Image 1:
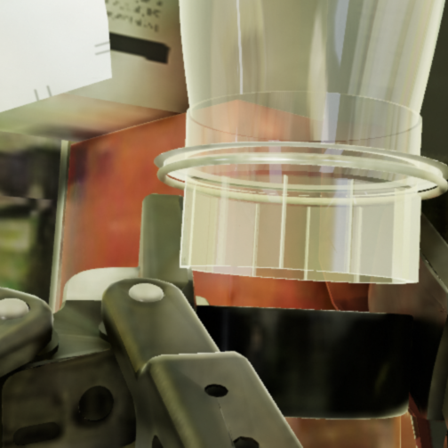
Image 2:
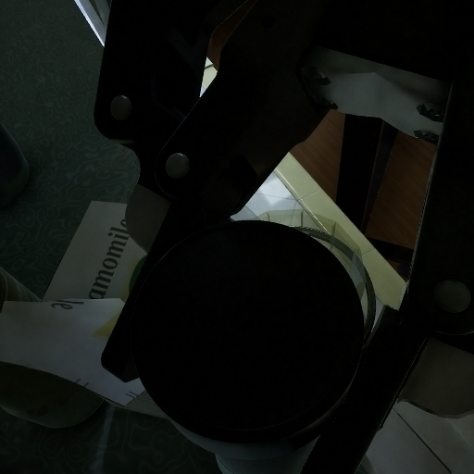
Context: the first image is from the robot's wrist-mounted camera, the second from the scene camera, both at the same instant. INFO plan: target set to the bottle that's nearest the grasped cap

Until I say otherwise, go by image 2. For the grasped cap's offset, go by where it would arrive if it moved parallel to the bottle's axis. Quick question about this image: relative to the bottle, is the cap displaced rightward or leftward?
It's displaced leftward.
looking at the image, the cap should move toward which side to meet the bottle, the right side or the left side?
the right side
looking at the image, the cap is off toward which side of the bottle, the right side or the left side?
the left side
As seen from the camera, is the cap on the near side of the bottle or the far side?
near
